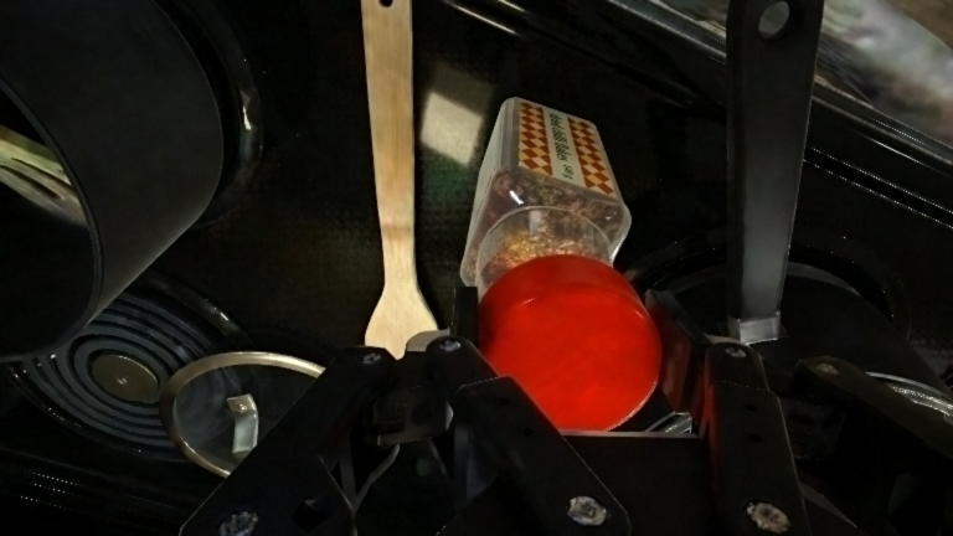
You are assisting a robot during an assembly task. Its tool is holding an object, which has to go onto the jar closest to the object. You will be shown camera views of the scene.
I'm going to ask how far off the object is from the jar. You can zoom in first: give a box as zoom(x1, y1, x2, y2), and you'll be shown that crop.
zoom(370, 130, 700, 460)
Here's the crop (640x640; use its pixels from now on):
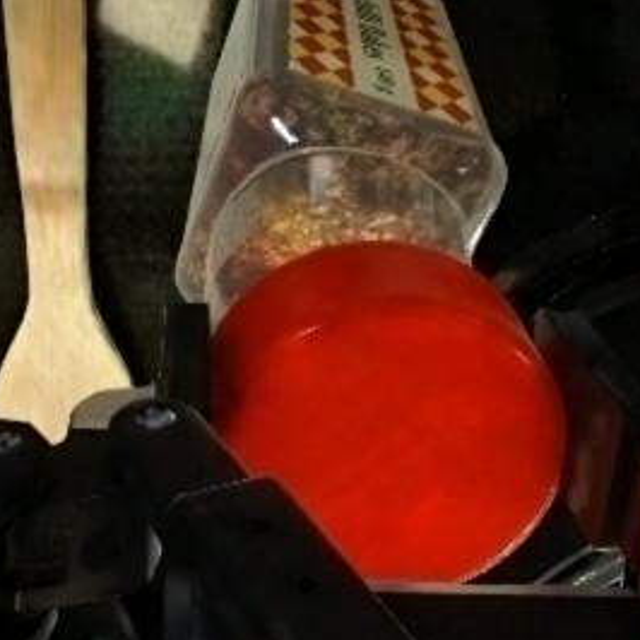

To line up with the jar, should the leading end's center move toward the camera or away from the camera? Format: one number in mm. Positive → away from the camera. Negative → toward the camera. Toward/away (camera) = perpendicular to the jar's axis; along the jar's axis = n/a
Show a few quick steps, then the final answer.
Leading end at [363, 393], jar at [340, 330]
Gap along the axis ≈ 13.9 mm
Pushed straight on, it lands at [358, 343]
Its miss has a component of 14.9 px away from the camera
Scale that way ≈ 4.37 px/mm
Offset = 14.9 / 4.37 = 3.4 mm
So: -3.4

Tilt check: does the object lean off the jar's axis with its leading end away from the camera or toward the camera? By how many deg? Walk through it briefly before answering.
If it were straight, the object would be seen about 41° from end-on
It's seen about 32° from end-on
Its back end leans 41 - 32 = 9° toward the camera, so its leading end points away from the camera
So: Away, 9 deg

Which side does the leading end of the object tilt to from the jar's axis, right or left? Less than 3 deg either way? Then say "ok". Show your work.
Leading end at [363, 393]
20 mm back along its center line: [384, 459]
If it were straight, that would be at [372, 477]
The difference has a component of 13.7 px right
At about 6.57 px/mm, that's 13.7 / 6.57 = 2.1 mm
Its back end leans asin(2.1 / 20) = 6° that way, so its leading end points left
So: Left

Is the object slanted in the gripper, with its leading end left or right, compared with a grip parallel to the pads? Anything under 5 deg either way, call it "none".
none
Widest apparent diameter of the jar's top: 282 px
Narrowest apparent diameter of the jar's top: 223 px
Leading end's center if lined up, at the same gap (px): [344, 379]
